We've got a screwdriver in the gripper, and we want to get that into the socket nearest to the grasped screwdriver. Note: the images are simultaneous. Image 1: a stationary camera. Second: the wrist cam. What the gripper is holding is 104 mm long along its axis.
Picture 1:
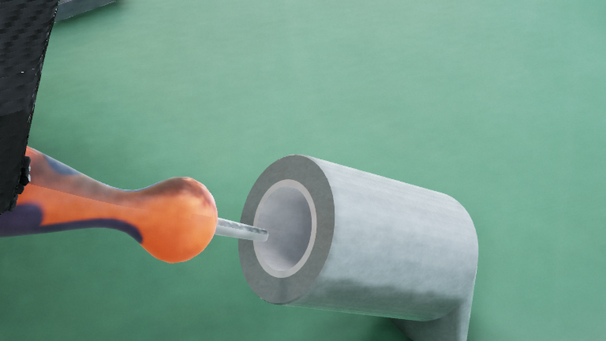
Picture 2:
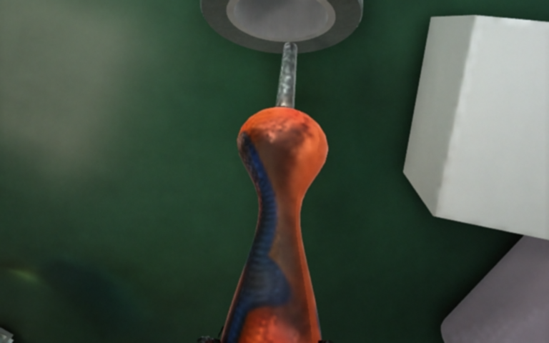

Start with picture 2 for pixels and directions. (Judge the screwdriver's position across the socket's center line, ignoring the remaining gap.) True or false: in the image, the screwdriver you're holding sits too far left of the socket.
False
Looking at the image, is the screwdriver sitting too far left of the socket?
No
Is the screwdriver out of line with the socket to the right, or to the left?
right
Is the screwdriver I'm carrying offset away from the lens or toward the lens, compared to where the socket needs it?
It's offset away from the lens.
